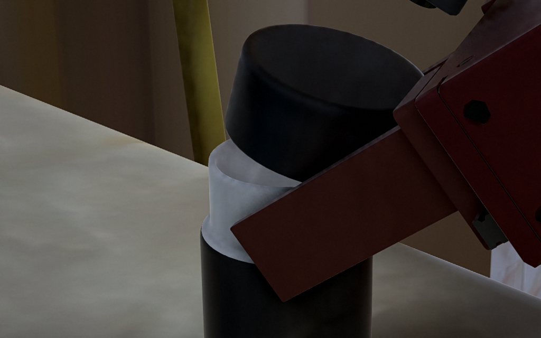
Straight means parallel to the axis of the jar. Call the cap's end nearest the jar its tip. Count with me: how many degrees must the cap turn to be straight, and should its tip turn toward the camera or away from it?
5 degrees, toward the camera.
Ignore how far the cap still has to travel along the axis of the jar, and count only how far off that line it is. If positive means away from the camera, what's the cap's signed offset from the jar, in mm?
-6 mm
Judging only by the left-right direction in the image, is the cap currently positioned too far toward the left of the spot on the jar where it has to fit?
No
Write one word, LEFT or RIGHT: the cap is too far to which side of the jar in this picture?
RIGHT
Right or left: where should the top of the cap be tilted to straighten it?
left
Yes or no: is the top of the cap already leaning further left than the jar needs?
no
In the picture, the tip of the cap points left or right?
left
